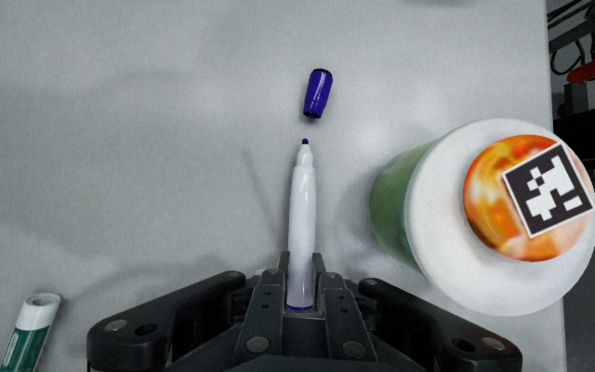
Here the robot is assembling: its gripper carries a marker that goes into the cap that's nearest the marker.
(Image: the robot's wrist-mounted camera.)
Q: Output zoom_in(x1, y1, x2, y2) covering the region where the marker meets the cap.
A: zoom_in(260, 100, 360, 200)
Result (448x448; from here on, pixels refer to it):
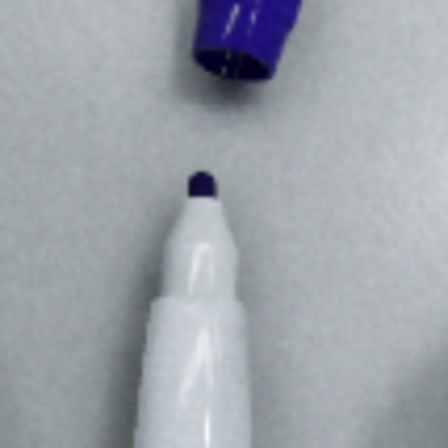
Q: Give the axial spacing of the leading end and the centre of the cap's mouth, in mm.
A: 19.5 mm
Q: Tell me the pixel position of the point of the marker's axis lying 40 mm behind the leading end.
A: (192, 415)
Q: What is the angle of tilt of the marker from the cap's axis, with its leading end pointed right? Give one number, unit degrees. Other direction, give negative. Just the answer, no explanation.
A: -12
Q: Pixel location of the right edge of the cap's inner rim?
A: (268, 74)
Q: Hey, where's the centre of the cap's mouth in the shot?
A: (232, 65)
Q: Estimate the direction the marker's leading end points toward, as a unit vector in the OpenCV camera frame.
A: [0.04, -0.99, 0.13]
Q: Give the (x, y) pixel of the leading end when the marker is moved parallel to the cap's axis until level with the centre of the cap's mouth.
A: (230, 60)
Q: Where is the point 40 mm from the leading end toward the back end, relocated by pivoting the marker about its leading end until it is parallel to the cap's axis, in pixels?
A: (141, 409)
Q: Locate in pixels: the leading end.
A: (201, 173)
